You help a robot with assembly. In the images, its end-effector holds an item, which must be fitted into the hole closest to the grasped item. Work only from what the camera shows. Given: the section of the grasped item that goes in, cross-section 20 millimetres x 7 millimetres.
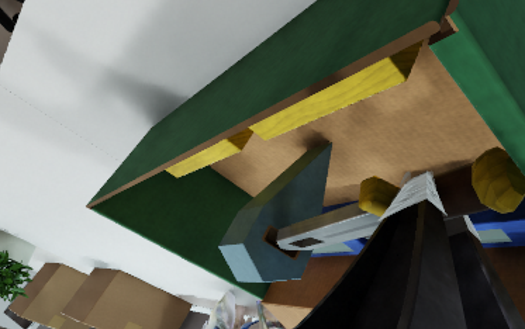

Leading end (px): (283,242)
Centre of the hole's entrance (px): (282,243)
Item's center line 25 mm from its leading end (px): (308,235)
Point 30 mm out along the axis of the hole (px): (315,240)
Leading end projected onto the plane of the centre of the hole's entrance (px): (282,243)
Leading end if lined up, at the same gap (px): (284,242)
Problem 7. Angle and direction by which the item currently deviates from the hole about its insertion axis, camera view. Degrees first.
14.2° counterclockwise
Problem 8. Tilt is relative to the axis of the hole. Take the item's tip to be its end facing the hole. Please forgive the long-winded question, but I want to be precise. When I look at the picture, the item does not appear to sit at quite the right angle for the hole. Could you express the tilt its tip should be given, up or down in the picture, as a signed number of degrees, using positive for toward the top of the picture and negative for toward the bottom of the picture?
+5.7°
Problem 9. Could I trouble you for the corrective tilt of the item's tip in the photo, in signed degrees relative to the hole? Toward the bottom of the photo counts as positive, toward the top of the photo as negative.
-5.7°
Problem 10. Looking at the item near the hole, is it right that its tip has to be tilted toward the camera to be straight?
Yes
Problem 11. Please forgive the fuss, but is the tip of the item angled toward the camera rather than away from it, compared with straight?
No
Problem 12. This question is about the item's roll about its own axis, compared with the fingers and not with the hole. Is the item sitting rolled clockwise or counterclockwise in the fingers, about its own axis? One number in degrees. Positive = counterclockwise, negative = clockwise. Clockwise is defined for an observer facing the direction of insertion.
14.3
